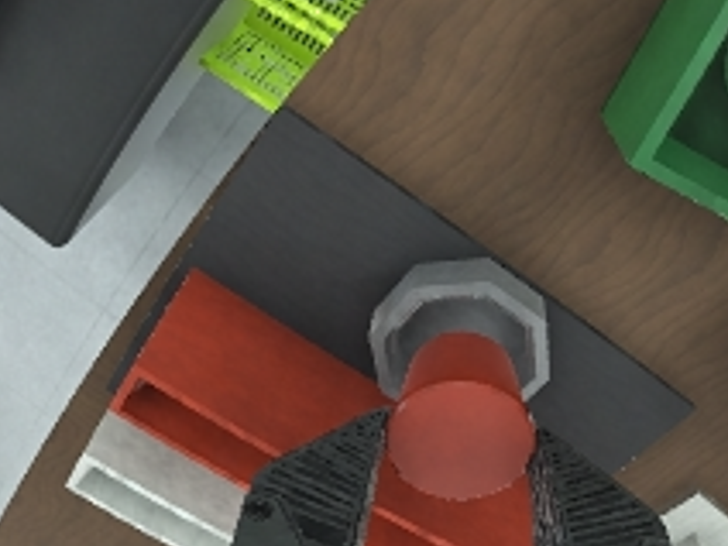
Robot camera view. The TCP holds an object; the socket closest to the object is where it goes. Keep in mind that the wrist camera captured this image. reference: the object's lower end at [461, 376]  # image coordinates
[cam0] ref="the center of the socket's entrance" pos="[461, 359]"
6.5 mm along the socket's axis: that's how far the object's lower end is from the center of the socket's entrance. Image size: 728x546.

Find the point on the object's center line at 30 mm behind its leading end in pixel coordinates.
[460, 437]
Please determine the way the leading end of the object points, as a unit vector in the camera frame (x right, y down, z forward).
[0.04, -0.47, 0.88]
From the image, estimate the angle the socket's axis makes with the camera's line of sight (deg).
37°
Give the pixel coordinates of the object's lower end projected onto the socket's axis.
[460, 372]
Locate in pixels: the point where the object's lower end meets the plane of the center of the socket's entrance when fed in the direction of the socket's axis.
[462, 363]
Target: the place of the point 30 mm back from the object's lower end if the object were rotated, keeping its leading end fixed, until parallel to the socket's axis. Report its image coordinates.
[460, 445]
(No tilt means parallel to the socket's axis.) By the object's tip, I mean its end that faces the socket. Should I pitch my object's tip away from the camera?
No.
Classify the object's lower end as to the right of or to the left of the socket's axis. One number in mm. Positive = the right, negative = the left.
0.3
